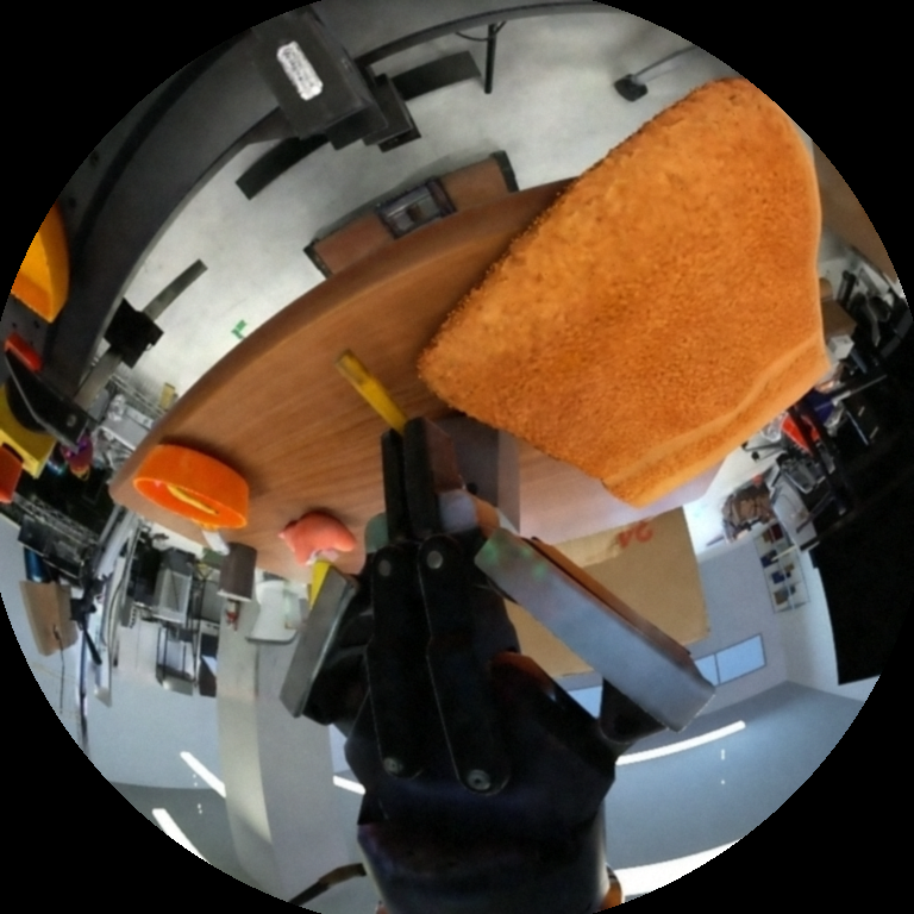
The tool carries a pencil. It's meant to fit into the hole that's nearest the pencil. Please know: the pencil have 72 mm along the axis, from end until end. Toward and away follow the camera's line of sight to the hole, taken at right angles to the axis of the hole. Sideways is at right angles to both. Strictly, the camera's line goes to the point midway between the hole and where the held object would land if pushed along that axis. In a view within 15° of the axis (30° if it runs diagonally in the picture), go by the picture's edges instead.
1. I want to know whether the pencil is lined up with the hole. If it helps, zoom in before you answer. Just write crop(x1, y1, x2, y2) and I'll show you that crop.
crop(400, 420, 520, 540)
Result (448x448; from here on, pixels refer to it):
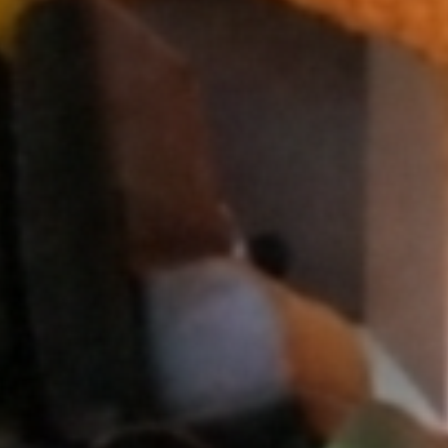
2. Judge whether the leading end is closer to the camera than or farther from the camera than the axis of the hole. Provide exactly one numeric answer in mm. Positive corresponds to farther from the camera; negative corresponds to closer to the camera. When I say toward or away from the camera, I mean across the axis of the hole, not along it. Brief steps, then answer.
Leading end at (240, 262), hole at (262, 261)
Gap along the axis ≈ 7.4 mm
Pushed straight in, it lands at (265, 289)
Its miss has a component of 22.5 px closer to the camera
Scale that way ≈ 7.44 px/mm
Offset = 22.5 / 7.44 = 3.0 mm
Final answer: -3.0
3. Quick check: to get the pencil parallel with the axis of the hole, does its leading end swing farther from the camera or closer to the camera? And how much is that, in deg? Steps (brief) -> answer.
Leading end at (240, 262)
30 mm back along its center line: (84, 94)
If it were straight, that would be at (109, 122)
The difference has a component of 40.6 px farther from the camera
At about 8.06 px/mm, that's 40.6 / 8.06 = 5.0 mm
Its tail end leans asin(5.0 / 30) = 10° that way, so its leading end points closer to the camera
Final answer: 10 degrees farther
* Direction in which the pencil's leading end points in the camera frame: [0.49, 0.57, 0.66]
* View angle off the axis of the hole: 33 degrees
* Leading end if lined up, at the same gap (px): (237, 233)
